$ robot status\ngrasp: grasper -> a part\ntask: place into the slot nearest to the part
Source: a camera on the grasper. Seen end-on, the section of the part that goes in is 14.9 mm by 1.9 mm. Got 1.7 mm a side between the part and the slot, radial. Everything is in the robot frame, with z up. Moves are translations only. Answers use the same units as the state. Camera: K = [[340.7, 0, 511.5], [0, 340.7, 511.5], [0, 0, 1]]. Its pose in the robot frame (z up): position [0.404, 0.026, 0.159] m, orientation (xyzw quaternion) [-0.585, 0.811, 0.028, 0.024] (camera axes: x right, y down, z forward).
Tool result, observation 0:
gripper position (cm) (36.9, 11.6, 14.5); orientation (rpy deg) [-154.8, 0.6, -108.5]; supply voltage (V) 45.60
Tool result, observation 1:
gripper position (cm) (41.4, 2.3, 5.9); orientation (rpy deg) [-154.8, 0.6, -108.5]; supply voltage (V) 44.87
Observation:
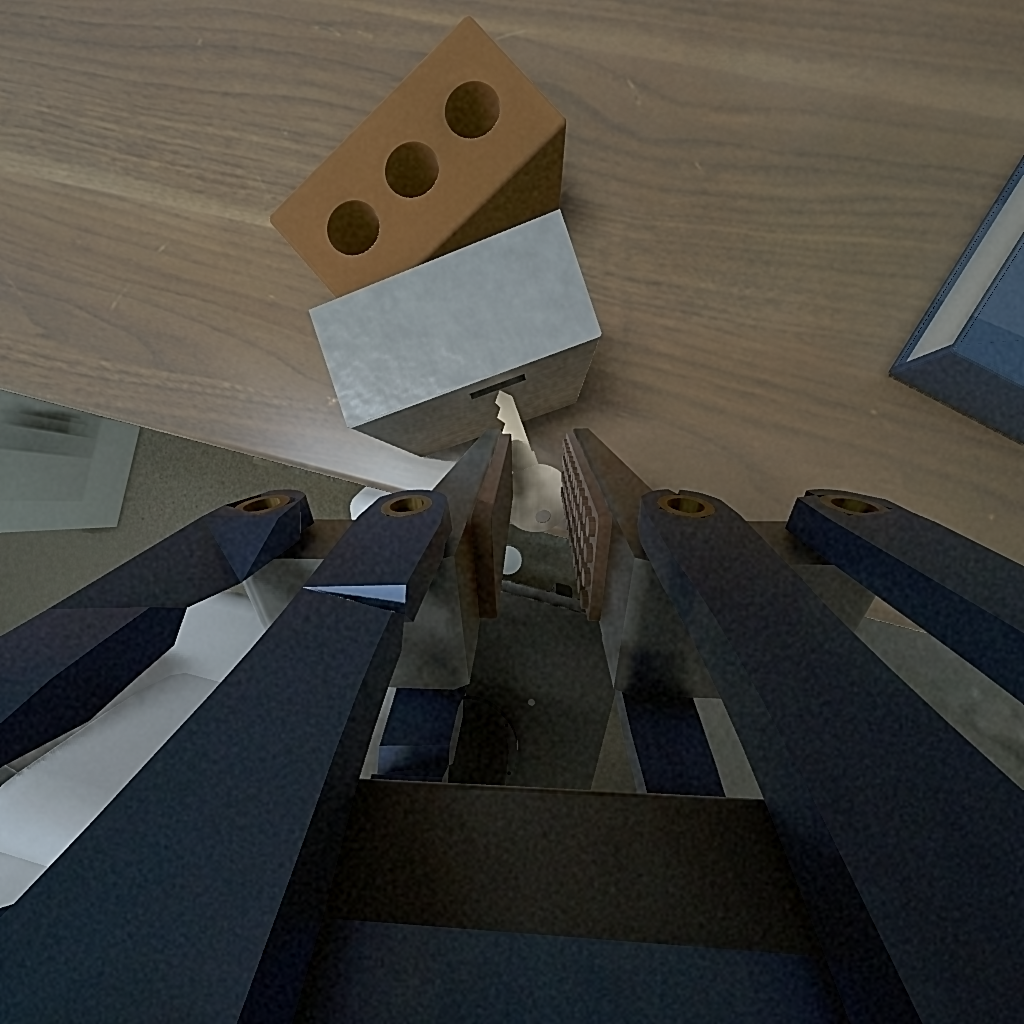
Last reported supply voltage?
44.87 V
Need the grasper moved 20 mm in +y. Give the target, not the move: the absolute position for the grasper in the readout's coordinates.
(41.4, 4.3, 5.9)
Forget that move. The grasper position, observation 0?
(36.9, 11.6, 14.5)
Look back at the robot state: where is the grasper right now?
(41.4, 2.3, 5.9)
